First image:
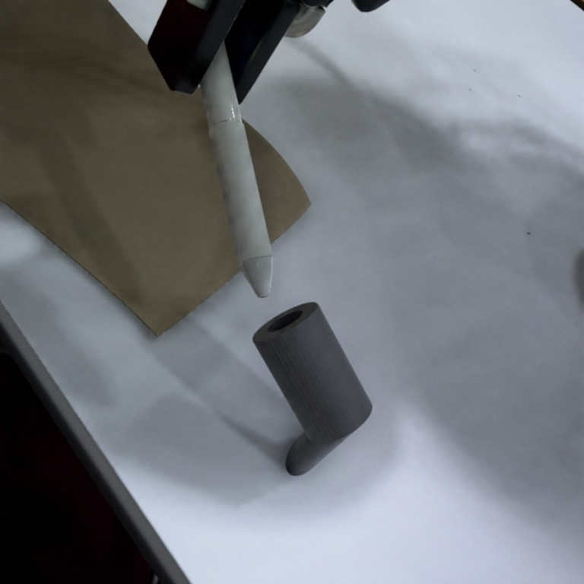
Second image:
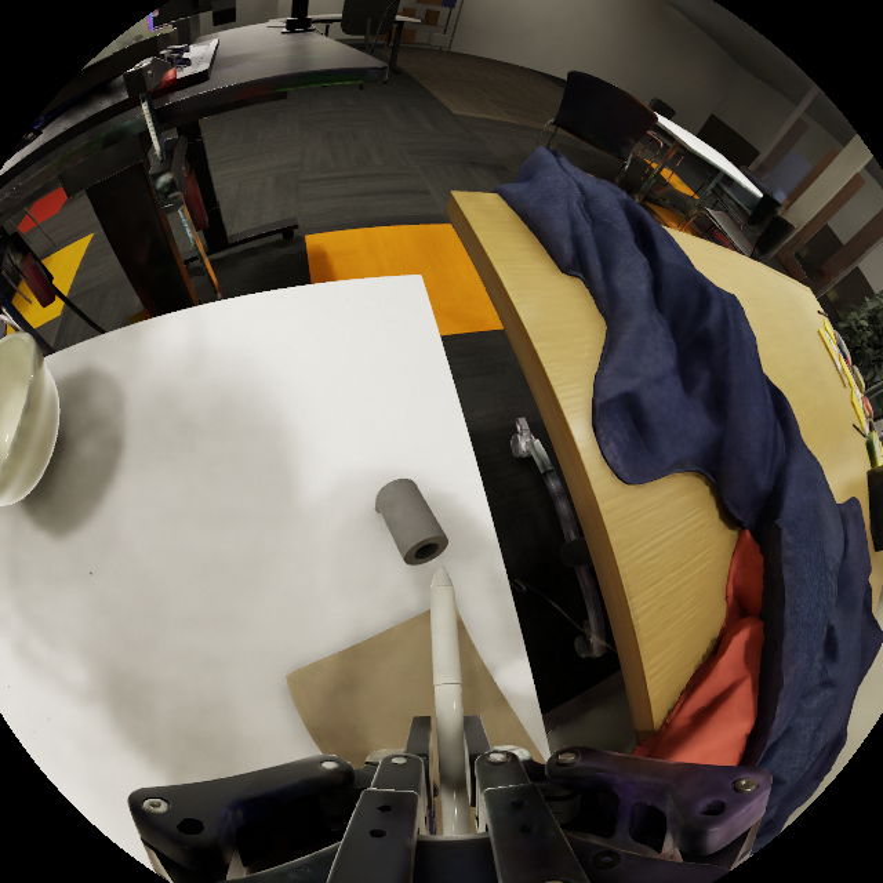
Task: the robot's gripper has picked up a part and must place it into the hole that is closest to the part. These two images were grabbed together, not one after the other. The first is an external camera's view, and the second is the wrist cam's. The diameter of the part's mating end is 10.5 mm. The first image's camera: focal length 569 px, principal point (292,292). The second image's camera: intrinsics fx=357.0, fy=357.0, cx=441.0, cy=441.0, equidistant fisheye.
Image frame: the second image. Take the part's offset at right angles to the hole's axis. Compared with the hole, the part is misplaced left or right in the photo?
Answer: Right
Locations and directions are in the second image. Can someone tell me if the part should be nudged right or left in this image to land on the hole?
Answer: It should be nudged left.
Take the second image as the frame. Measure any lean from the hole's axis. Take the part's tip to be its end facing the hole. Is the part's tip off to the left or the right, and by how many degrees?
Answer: The right, 23°
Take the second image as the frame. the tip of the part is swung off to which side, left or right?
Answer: right
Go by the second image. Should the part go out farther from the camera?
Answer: No
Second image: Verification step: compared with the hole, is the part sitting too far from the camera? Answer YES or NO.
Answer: YES
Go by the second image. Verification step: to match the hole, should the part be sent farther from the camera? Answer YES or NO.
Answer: NO
